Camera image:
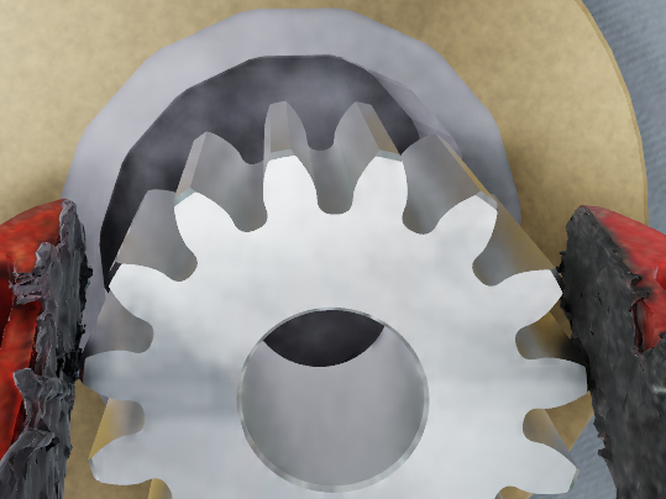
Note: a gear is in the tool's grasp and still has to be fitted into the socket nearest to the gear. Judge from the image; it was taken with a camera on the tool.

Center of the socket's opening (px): (295, 246)
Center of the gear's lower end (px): (318, 296)
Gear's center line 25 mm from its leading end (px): (332, 398)
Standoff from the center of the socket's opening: 5.5 mm
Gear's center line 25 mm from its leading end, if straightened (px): (399, 394)
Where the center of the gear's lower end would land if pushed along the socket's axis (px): (305, 280)
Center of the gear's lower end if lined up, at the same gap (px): (308, 261)
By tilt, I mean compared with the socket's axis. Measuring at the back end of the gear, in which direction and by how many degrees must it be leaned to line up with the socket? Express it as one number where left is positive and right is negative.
-13°
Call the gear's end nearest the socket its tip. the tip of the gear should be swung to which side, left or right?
left
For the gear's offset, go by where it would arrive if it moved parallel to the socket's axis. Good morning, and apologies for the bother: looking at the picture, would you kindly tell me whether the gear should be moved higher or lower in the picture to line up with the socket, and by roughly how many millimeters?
Higher, by 3.8 mm
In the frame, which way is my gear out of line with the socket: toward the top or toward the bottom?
bottom
